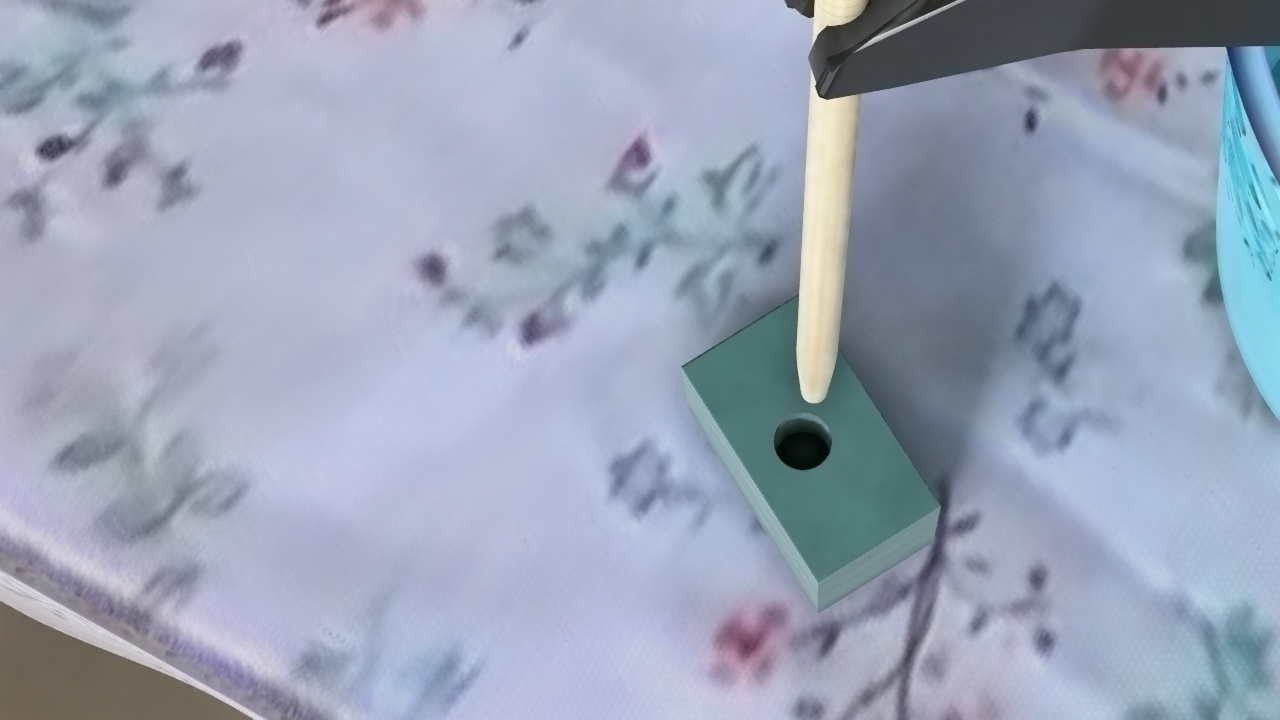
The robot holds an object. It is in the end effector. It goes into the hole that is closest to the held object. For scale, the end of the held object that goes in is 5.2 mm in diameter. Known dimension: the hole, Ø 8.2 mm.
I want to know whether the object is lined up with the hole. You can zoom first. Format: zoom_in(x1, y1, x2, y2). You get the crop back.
zoom_in(680, 270, 940, 530)
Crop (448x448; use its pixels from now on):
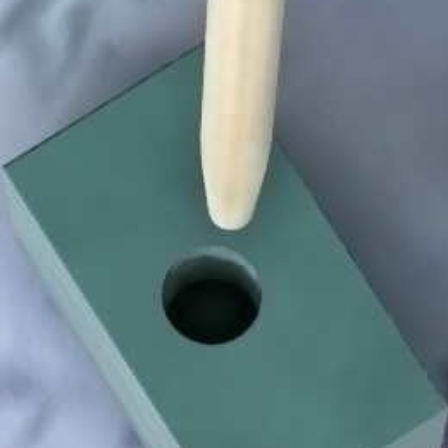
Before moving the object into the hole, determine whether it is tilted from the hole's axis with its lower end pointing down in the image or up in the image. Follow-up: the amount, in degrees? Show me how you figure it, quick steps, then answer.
Lower end at (230, 210)
50 mm back along its center line: (242, 49)
If it were straight, that would be at (230, 96)
The difference has a component of 46.8 px up in the image
At about 13.1 px/mm, that's 46.8 / 13.1 = 3.6 mm
Its rear end leans asin(3.6 / 50) = 4° that way, so its lower end points down in the image
Answer: Down, 4 degrees
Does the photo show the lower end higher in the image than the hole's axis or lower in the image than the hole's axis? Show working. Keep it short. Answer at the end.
Lower end at (230, 210), hole at (211, 295)
Gap along the axis ≈ 5.8 mm
Pushed straight in, it lands at (230, 222)
Its miss has a component of 72.3 px up in the image
Scale that way ≈ 11.93 px/mm
Offset = 72.3 / 11.93 = 6.1 mm
Answer: Higher
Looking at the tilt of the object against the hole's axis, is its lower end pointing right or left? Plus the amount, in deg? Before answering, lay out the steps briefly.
Lower end at (230, 210)
50 mm back along its center line: (242, 49)
If it were straight, that would be at (230, 96)
The difference has a component of 12.1 px right
At about 13.36 px/mm, that's 12.1 / 13.36 = 0.9 mm
Its rear end leans asin(0.9 / 50) = 1° that way, so its lower end points left
Answer: Left, 1 degree
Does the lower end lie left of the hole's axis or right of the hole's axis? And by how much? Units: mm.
Right, 1.6 mm
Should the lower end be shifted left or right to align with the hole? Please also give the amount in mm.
Left, 1.6 mm
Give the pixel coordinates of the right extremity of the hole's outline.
(261, 294)
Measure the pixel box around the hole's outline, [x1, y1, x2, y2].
[161, 246, 261, 344]
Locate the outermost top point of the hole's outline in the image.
(211, 245)
